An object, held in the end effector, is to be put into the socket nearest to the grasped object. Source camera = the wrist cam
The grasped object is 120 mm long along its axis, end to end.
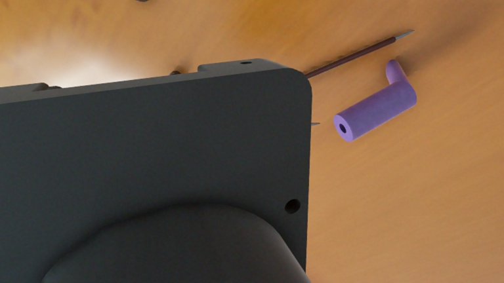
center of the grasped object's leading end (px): [320, 123]
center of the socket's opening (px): [342, 128]
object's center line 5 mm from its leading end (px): [312, 124]
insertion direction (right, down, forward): [0.87, -0.47, 0.13]
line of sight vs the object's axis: 66 deg
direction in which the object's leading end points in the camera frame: [0.98, -0.12, 0.19]
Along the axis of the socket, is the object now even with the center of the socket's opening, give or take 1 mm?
no
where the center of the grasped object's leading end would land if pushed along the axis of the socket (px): [331, 117]
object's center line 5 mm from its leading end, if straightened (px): [313, 127]
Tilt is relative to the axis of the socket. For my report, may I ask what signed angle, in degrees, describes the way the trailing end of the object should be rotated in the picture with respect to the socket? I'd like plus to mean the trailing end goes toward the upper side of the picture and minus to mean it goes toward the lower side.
-21°
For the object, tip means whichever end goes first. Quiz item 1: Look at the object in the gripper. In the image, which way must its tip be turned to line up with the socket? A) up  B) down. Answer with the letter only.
A
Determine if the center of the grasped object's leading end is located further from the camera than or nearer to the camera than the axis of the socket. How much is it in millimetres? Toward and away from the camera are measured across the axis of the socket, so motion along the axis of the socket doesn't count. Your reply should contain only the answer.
6 mm further
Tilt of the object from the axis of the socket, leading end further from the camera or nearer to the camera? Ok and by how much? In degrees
Hard to tell from this view: somewhere between 16 deg nearer and 18 deg further. I'd look again from closer, or from another side.
